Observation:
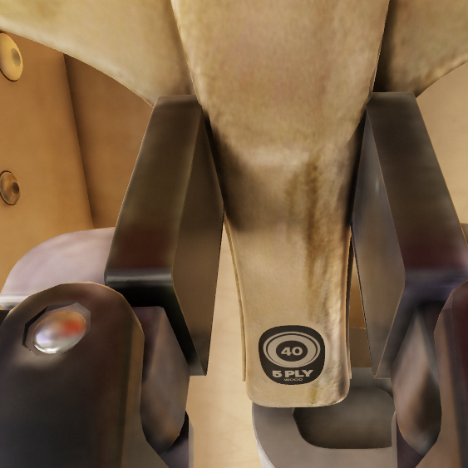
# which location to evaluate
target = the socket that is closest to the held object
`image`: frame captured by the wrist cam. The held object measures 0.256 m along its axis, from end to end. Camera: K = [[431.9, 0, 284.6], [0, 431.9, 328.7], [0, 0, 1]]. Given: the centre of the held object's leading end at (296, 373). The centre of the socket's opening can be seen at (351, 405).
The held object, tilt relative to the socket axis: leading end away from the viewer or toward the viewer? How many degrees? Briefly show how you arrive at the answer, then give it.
If it were straight, the held object would be seen about 30° from end-on
It's seen about 31° from end-on
Its back end leans 31 - 30 = 1° away from the viewer, so its leading end points toward the viewer
=> Toward, 1 deg
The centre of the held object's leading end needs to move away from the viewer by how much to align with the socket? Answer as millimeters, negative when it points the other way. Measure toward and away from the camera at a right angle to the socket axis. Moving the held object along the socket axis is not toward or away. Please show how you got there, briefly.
Leading end at (296, 373), socket at (351, 405)
Gap along the axis ≈ 9.0 mm
Pushed straight in, it lands at (296, 387)
Its miss has a component of 10.9 px away from the viewer
Scale that way ≈ 2.75 px/mm
Offset = 10.9 / 2.75 = 4.0 mm
=> -4.0
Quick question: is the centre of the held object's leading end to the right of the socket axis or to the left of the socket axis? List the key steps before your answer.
Leading end at (296, 373), socket at (351, 405)
Gap along the axis ≈ 9.0 mm
Pushed straight in, it lands at (296, 387)
Its miss has a component of 56.3 px to the left
Scale that way ≈ 3.08 px/mm
Offset = 56.3 / 3.08 = 18.3 mm
=> Left
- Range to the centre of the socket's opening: 14.3 cm
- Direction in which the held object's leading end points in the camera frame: [0.02, 0.60, 0.80]
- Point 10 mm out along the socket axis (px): (354, 390)
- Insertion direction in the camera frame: [0.02, 0.59, 0.81]
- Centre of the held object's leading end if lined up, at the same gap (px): (354, 392)
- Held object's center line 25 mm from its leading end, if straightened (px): (296, 326)
